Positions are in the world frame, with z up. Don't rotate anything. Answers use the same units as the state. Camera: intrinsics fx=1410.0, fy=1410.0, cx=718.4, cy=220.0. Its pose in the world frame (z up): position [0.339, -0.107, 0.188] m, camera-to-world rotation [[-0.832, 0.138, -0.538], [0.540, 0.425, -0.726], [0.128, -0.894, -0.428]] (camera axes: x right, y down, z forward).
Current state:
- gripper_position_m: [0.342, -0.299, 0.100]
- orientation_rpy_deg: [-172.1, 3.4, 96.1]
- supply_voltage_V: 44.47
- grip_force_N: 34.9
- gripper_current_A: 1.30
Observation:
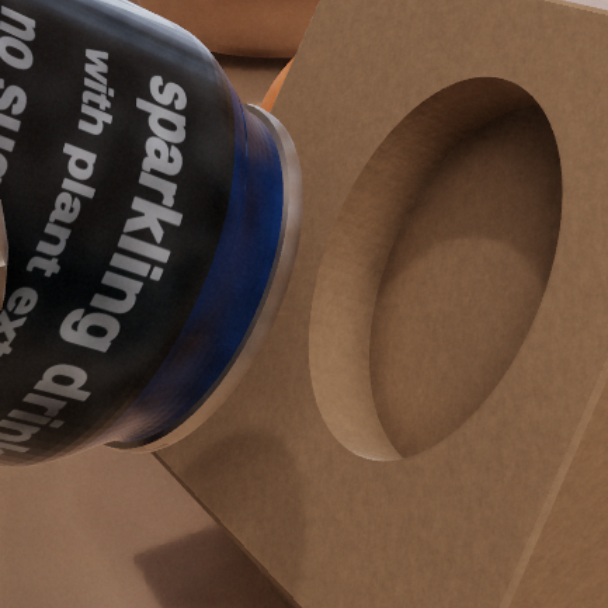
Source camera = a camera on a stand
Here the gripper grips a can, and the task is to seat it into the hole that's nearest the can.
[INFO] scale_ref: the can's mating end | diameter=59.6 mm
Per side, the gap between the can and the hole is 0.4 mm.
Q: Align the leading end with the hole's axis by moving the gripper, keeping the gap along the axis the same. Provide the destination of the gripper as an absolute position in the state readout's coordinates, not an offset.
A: [0.332, -0.282, 0.117]
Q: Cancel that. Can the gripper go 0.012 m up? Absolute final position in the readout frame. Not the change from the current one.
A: [0.342, -0.299, 0.112]
